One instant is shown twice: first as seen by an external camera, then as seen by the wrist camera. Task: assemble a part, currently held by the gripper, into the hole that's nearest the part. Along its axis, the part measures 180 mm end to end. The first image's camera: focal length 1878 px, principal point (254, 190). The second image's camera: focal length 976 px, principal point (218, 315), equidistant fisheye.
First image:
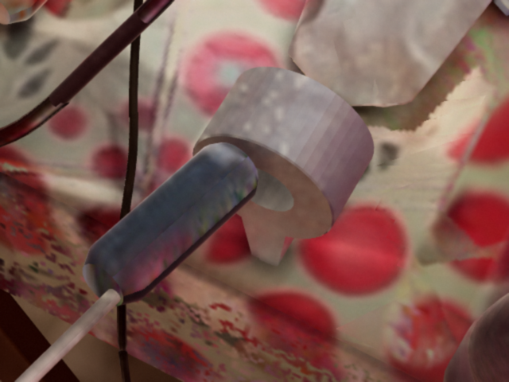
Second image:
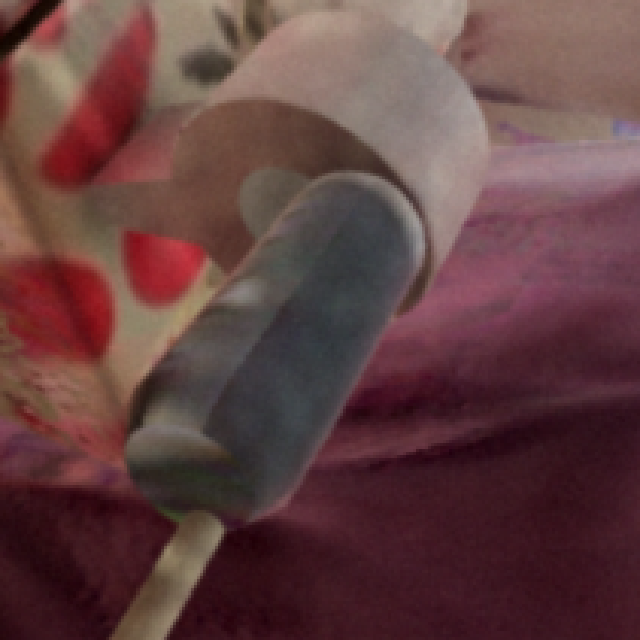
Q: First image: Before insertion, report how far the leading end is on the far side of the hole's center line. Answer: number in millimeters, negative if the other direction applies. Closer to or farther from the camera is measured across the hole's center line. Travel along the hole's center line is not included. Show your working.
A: The first image: leading end at (238, 163), hole at (261, 188)
The second image: leading end at (366, 221), hole at (295, 222)
Let g be the gap along the axis, d the offset away from the first image's camera, and s the offset to the right in the first image
s ≈ -10.6 mm
In the first image it looks -2.7 mm out along the axis: 0.89 g + 0.46 d = -2.7
In the second image it looks 9.1 mm across the axis (right is positive): -0.9 d + 0.44 s = 9.1
Solving: g = 4.9 mm, d = -15.3 mm
So: -15.3
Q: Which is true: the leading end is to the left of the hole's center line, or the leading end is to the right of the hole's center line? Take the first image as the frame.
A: Left
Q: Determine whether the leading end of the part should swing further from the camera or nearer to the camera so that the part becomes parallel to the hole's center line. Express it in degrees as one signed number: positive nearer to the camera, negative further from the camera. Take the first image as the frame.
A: 5
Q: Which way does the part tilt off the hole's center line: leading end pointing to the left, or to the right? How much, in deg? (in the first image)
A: 13° right
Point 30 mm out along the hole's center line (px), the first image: (218, 260)
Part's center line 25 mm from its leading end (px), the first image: (187, 210)
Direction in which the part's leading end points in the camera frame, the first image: [0.62, -0.58, 0.53]
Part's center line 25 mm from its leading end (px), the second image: (313, 305)
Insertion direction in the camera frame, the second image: [0.49, -0.67, 0.55]
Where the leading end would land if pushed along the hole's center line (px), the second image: (378, 202)
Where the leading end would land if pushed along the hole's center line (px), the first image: (245, 152)
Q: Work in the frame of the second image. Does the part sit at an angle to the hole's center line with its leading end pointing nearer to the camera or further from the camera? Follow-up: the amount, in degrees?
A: 14° further
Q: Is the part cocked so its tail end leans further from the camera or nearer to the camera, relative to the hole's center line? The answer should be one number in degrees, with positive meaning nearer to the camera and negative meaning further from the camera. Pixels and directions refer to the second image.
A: 14
